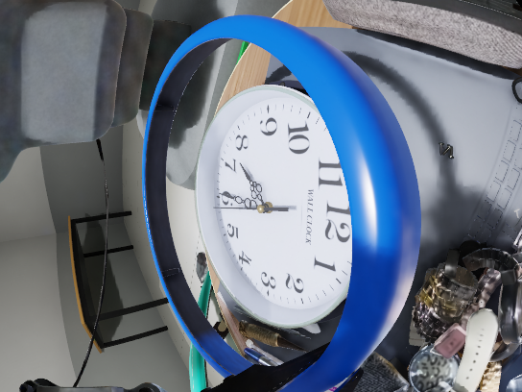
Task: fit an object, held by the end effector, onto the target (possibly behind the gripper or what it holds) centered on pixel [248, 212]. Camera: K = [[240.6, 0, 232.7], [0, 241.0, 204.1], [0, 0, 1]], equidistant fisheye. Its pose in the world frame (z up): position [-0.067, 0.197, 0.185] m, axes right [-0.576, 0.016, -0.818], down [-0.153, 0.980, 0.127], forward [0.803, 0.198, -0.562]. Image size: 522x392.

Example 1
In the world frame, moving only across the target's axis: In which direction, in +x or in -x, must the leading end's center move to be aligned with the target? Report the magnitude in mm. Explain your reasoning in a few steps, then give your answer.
Move down in the image ≈ 1.2 mm, along [-0.29, 0.96, 0.00]
Move away from the camera ≈ 31.6 mm, along [0.96, 0.29, 0.00]
x: 1.2 × -0.29 + 31.6 × 0.96 = 30.0 mm
Answer: +x, 30.0 mm
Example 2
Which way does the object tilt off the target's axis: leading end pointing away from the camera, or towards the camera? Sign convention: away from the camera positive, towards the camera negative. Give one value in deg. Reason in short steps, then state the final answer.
If it were straight, the object would be seen about 58° from end-on
It's seen about 58° from end-on
Its tail end leans 58 - 58 = 0°
Answer: 0
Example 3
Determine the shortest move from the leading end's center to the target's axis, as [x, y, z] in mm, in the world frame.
[29.9, 10.2, 0.0]
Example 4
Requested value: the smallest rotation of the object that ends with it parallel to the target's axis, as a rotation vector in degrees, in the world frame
[0, 0, 0]
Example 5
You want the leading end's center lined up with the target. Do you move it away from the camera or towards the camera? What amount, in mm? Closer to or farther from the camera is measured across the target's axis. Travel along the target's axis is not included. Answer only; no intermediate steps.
away, 31.6 mm
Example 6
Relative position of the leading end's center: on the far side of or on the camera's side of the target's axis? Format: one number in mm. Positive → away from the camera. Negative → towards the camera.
-31.6
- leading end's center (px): [225, 215]
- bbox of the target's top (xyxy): [194, 85, 365, 328]
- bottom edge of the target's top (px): [268, 325]
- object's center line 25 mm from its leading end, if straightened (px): [193, 221]
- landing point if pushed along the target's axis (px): [271, 206]
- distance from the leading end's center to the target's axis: 31.6 mm
